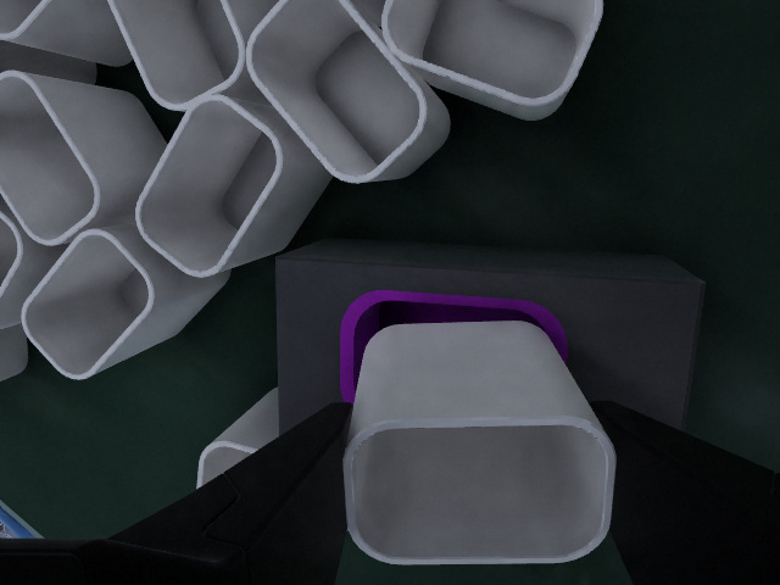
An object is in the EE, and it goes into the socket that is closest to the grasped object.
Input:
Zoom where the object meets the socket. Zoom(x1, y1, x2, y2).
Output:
zoom(340, 230, 690, 580)
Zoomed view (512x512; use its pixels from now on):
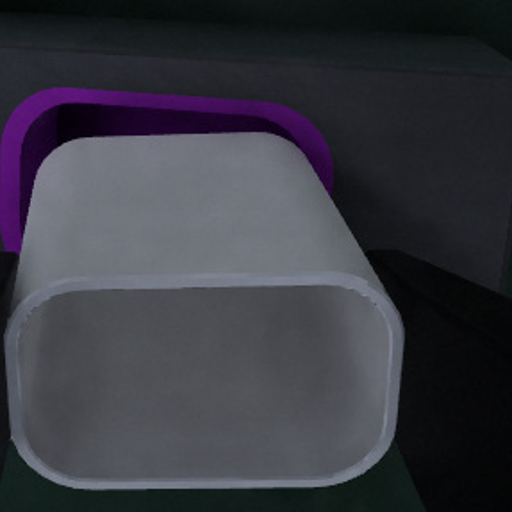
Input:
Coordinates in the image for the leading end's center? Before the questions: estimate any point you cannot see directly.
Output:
(172, 215)
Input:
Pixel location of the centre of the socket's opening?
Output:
(157, 202)
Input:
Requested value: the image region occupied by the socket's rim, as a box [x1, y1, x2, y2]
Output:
[19, 103, 308, 302]
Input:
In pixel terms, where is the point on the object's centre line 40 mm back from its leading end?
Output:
(200, 376)
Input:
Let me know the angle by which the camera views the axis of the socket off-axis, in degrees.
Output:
21°
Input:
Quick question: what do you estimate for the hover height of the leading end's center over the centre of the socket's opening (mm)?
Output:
5.2 mm
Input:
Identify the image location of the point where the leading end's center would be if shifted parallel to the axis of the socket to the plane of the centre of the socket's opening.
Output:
(176, 203)
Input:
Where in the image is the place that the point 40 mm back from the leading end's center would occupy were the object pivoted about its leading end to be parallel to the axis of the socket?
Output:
(131, 341)
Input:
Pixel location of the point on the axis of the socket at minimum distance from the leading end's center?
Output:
(153, 214)
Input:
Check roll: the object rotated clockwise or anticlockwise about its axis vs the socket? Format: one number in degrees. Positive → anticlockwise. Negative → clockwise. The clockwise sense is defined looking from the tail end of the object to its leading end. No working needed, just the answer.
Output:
3
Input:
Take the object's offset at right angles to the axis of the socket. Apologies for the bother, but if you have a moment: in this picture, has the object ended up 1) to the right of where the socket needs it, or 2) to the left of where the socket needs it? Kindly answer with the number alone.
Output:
1
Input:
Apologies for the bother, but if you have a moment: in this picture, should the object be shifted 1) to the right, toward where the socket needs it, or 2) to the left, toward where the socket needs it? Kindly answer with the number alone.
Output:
2
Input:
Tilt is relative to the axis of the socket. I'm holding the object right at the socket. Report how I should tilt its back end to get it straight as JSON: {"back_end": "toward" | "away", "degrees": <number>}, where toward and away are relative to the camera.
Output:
{"back_end": "toward", "degrees": 2}
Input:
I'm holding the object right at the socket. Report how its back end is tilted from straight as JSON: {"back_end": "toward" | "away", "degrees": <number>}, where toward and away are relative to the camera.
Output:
{"back_end": "away", "degrees": 2}
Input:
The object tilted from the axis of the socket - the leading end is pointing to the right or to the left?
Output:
left
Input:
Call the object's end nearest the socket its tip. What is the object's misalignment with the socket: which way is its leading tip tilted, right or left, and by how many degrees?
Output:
Left, 12 degrees
